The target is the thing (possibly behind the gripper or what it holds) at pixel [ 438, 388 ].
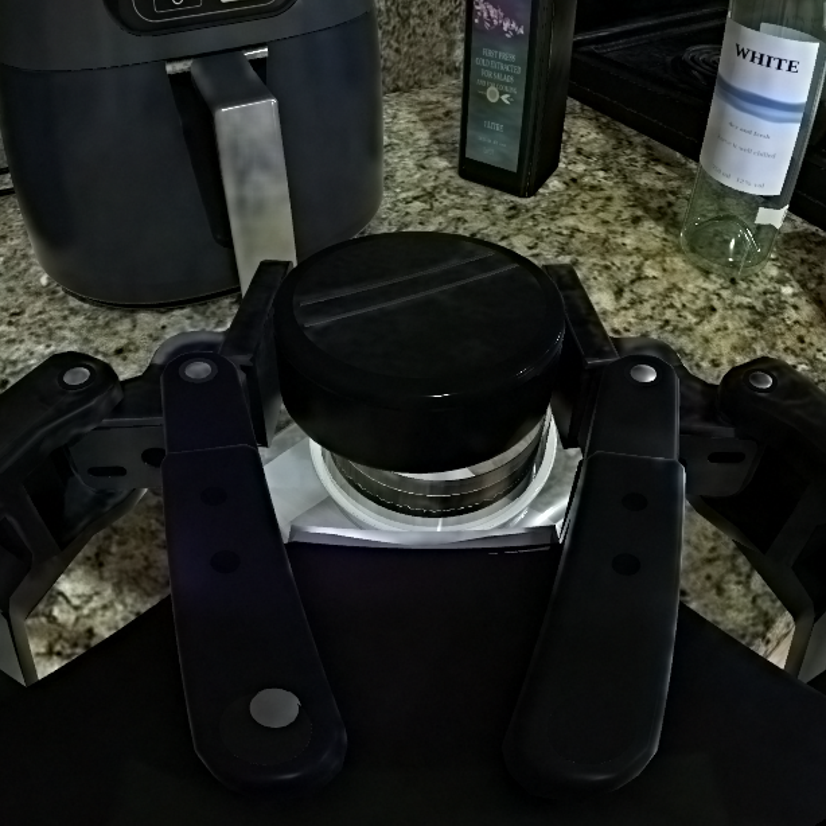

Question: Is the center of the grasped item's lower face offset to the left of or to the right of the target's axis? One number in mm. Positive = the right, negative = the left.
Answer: -4.7
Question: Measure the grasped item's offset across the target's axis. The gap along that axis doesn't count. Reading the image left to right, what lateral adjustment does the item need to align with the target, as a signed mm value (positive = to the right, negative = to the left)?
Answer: +4.7 mm
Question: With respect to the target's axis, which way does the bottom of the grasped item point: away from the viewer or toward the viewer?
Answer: toward
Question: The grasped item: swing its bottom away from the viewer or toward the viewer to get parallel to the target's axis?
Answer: away
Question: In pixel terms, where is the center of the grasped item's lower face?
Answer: (416, 372)
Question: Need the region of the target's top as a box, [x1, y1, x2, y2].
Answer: [319, 311, 554, 486]
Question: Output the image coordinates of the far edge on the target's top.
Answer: (442, 310)
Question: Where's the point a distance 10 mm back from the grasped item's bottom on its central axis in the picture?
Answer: (418, 335)
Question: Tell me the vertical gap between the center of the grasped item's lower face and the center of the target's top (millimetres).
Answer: 5.4 mm
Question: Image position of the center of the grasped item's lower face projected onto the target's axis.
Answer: (439, 372)
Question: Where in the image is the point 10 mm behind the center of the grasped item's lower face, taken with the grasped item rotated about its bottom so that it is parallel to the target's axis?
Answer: (418, 339)
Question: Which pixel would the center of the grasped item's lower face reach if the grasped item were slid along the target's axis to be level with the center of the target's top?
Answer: (415, 389)
